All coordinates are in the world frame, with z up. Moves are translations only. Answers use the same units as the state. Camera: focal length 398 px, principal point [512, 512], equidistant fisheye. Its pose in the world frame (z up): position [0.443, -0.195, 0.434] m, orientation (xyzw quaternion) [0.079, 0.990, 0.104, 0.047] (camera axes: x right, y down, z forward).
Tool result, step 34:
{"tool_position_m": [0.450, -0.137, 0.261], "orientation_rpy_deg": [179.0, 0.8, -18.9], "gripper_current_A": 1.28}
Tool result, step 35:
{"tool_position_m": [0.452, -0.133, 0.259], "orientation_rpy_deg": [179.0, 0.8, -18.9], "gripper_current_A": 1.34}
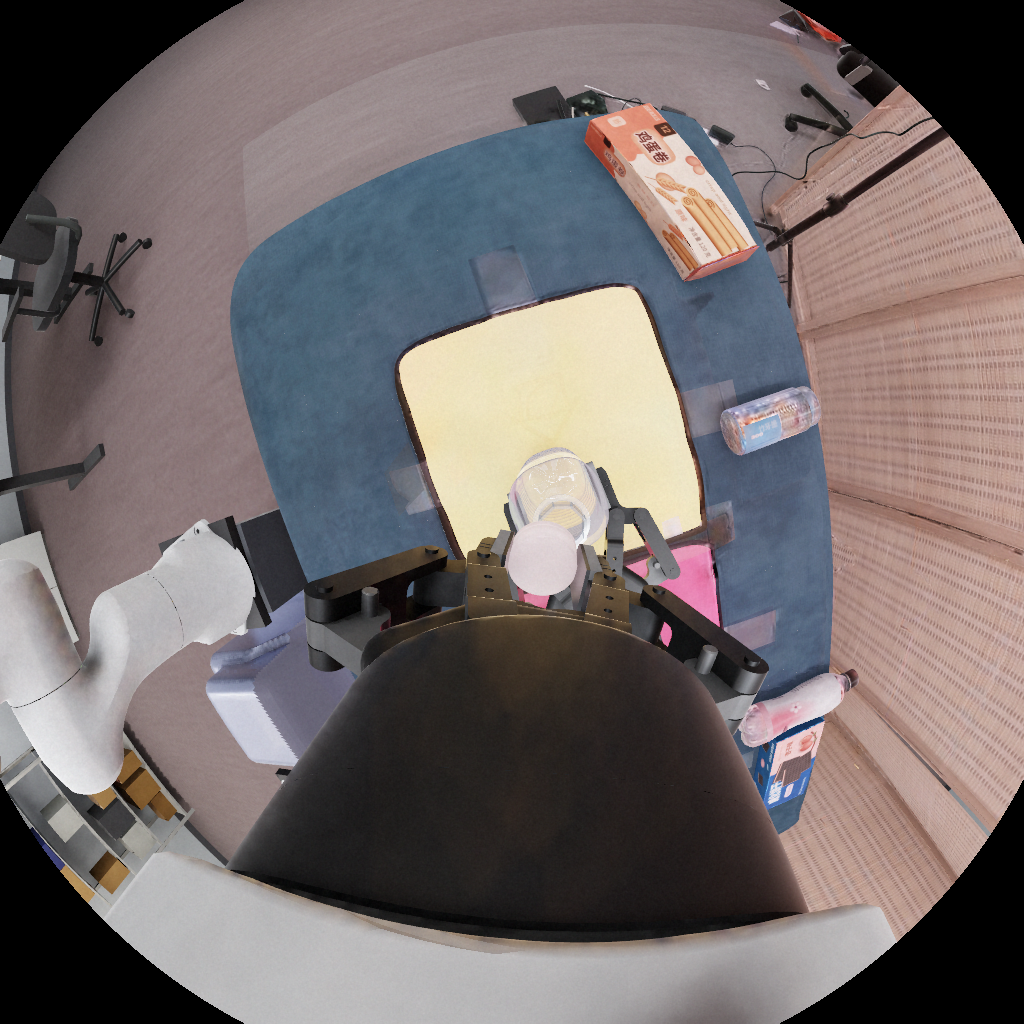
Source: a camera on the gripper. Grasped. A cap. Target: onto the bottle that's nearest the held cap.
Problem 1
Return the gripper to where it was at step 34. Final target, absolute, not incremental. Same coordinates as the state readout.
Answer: [0.450, -0.137, 0.261]
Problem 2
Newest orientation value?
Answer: [179.0, 0.8, -18.9]
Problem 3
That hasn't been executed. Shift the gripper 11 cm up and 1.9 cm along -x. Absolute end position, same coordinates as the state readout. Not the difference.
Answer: [0.433, -0.133, 0.369]
